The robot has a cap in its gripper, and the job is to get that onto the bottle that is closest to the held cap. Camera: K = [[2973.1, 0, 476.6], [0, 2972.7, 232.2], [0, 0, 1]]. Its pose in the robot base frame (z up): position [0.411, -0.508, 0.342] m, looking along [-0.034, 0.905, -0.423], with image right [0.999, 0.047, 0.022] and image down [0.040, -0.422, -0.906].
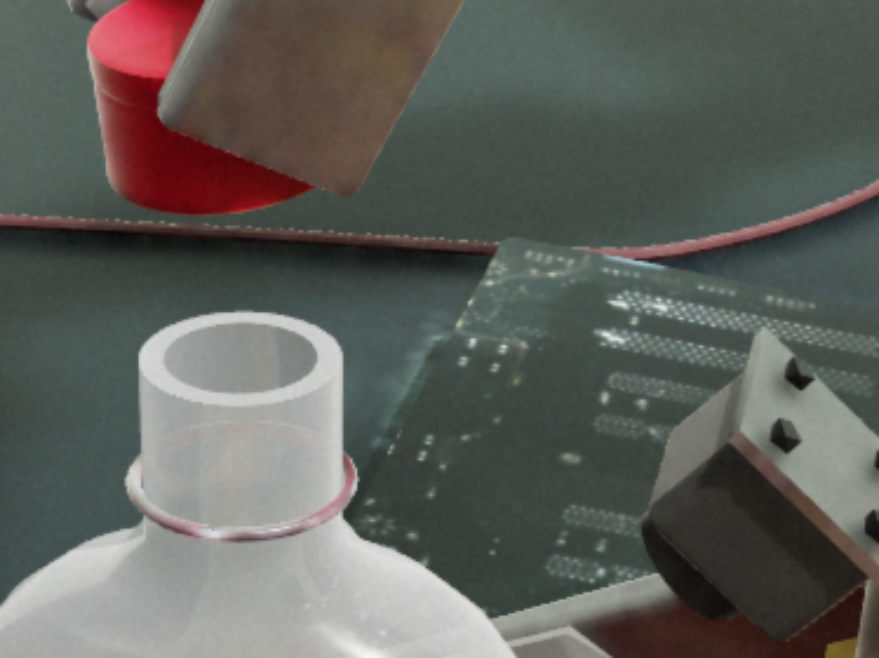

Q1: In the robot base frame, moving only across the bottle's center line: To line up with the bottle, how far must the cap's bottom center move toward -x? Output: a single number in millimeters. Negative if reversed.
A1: -1.2

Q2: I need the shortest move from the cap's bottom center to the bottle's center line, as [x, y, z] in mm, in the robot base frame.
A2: [1.2, -4.7, 0.0]

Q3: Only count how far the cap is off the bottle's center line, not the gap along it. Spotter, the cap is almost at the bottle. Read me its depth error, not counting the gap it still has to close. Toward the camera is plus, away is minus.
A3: -4.8 mm

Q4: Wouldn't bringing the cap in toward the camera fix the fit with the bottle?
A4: Yes

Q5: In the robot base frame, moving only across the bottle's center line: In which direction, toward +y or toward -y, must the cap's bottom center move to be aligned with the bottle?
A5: -y

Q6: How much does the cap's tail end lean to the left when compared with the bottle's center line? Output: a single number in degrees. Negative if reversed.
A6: 7.4

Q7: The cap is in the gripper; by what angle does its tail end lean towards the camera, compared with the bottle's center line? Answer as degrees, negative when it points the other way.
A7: 2.2

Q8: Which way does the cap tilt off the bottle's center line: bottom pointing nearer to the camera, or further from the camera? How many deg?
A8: Further, 2.2 deg

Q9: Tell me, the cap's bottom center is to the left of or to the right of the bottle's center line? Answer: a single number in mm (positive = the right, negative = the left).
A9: -0.6

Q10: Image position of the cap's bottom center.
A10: (233, 156)

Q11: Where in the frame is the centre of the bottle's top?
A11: (240, 357)

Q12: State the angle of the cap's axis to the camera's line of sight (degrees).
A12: 64.4 deg

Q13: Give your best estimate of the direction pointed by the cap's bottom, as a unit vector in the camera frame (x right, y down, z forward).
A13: [0.10, 0.88, 0.46]

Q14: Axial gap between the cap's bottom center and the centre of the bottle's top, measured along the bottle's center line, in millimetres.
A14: 24.9 mm

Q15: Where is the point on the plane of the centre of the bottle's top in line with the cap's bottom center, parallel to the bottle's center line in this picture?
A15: (235, 339)

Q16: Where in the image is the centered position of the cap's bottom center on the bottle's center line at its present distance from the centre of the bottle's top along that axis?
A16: (238, 172)
